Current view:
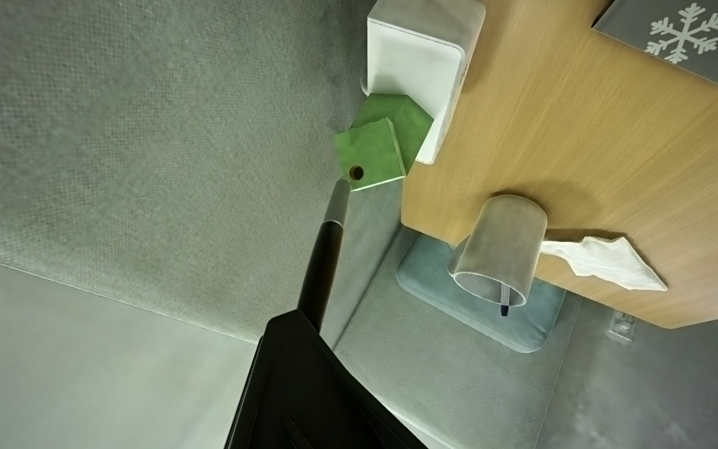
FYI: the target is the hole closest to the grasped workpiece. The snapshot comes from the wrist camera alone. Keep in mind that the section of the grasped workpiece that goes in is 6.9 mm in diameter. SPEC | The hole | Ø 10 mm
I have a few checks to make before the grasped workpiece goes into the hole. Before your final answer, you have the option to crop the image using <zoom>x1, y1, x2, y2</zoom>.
<zoom>300, 120, 400, 220</zoom>
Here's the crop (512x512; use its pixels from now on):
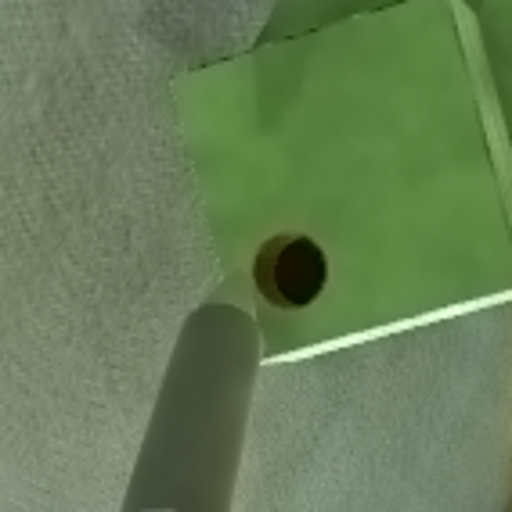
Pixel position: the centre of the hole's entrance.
(289, 270)
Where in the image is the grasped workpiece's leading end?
(238, 276)
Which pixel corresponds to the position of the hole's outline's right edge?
(325, 270)
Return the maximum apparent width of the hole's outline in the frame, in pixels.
74 px
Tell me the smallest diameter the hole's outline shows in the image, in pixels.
71 px
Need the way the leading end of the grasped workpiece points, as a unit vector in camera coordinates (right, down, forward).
[0.08, -0.53, 0.84]
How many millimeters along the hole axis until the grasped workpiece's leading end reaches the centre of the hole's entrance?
Can't tell exactly from nearly end-on: probably 0 to 20 mm. A side view would help.
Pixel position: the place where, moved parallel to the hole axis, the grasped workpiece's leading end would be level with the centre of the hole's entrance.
(271, 278)
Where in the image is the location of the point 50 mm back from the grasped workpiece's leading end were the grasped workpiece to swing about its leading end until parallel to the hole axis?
(107, 266)
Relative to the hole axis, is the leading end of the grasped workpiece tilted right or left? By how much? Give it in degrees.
left, 8°
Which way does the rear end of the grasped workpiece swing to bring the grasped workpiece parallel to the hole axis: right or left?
left
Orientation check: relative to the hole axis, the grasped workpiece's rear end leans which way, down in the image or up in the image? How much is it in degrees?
down, 26°
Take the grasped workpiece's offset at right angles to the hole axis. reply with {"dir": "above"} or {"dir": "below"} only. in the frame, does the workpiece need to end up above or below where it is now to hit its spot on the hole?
{"dir": "above"}
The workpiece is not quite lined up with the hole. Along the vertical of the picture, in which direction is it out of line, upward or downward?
Downward
